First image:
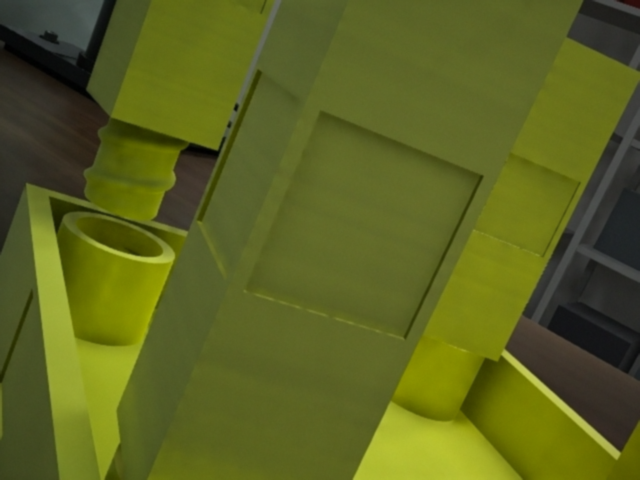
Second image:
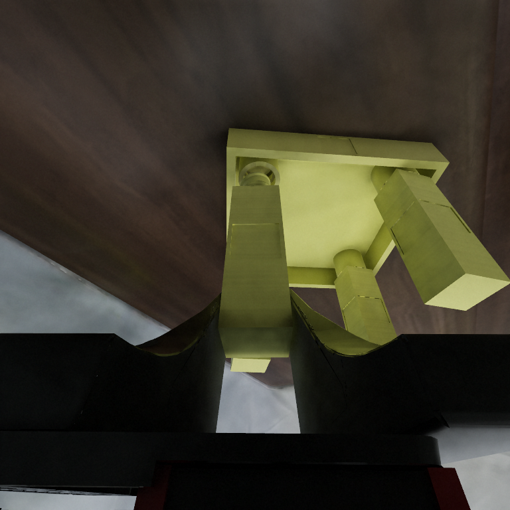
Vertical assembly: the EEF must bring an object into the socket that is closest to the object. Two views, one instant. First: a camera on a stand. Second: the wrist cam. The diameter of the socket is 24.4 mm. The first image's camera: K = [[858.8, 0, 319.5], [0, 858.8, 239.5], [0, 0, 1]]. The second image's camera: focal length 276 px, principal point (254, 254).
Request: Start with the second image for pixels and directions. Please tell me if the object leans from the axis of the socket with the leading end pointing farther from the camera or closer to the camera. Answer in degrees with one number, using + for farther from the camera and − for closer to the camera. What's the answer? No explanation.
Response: 0.8

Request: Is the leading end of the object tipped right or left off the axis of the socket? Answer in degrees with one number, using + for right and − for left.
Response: 0.7

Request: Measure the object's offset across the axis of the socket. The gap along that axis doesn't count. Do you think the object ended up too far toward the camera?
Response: Yes

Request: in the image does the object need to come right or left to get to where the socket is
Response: right
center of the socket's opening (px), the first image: (120, 236)
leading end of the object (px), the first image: (120, 205)
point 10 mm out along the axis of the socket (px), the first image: (132, 204)
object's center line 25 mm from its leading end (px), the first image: (150, 120)
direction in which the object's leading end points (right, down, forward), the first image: [-0.38, 0.90, 0.21]
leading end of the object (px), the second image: (256, 183)
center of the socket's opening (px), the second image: (259, 180)
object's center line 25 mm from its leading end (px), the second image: (256, 204)
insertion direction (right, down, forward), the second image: [-0.01, -0.75, 0.67]
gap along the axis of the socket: 7.8 mm
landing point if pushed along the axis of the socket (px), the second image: (256, 177)
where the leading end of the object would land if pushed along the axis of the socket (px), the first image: (110, 231)
